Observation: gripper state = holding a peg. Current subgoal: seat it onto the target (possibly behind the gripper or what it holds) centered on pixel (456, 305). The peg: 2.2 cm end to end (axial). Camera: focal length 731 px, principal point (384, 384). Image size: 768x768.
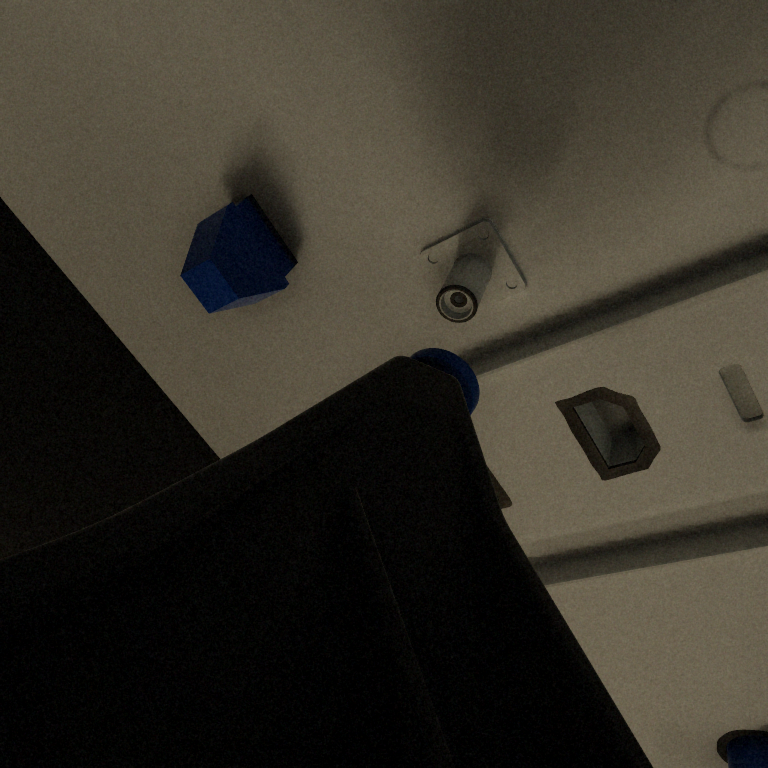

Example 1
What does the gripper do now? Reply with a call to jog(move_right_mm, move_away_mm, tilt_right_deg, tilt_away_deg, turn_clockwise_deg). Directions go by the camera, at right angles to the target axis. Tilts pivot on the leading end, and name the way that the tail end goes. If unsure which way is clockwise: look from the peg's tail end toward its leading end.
jog(-3.5, -2.7, 10, 3, 0)
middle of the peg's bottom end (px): (440, 384)
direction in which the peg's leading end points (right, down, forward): [0.43, -0.45, 0.78]
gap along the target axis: 21.9 mm
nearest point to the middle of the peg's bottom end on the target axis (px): (427, 365)
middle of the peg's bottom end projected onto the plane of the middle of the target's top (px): (467, 322)
